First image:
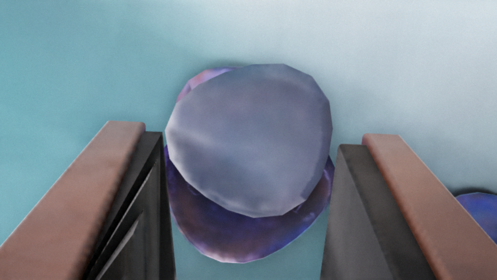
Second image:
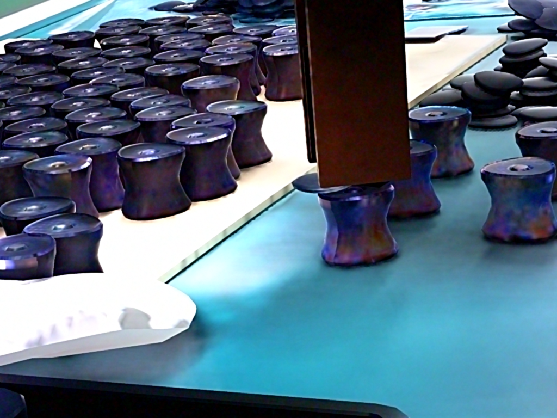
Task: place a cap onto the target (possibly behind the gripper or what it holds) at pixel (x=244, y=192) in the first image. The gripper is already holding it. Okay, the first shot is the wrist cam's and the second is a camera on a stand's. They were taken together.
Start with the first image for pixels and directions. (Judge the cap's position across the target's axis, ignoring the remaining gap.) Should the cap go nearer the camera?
No
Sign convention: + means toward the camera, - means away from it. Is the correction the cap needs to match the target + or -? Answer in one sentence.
The correction is -.
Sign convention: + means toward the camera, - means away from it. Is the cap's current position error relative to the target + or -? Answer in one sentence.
The error is +.
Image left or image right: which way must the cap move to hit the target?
Image left
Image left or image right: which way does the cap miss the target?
Image right
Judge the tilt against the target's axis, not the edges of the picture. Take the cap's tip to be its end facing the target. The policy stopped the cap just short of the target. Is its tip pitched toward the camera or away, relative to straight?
Its tip is pitched away from the camera.
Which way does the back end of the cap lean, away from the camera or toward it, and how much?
Toward the camera, 2 degrees.
